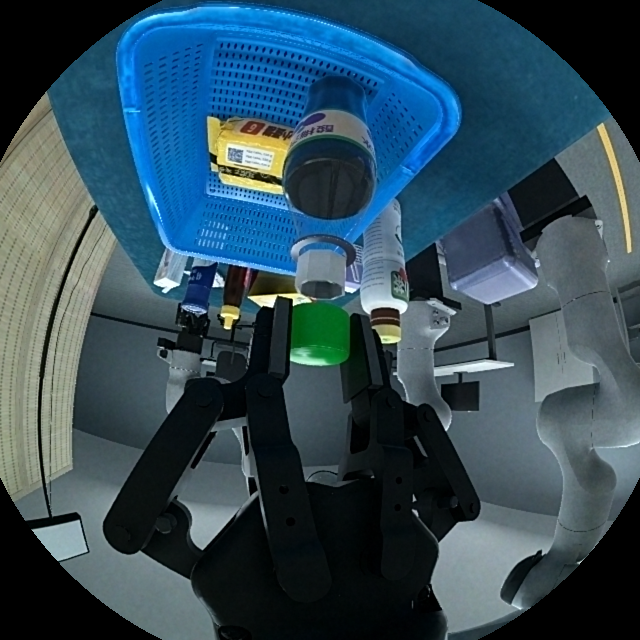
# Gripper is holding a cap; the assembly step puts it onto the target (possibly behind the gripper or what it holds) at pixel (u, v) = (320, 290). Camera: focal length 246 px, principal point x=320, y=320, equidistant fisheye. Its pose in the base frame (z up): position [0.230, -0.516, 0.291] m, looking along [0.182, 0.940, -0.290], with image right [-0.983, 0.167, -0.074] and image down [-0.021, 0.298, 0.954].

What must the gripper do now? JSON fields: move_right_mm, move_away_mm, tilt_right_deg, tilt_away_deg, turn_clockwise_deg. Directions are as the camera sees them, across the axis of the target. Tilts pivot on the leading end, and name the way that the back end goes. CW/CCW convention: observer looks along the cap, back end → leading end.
{"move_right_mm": 0.4, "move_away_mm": -1.7, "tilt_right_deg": -1, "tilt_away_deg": 9, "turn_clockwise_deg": 0}
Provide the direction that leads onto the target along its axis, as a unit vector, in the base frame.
[0.00, 0.00, -1.00]
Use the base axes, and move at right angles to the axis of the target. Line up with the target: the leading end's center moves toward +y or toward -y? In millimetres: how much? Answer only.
1.5 mm -y
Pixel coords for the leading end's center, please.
x=317, y=318
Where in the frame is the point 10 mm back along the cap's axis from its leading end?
x=315, y=338
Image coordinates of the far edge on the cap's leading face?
x=316, y=331
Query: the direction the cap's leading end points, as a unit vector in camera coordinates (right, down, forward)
[0.05, -0.90, 0.43]
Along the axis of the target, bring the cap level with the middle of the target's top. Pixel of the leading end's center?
x=319, y=291
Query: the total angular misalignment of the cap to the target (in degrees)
9
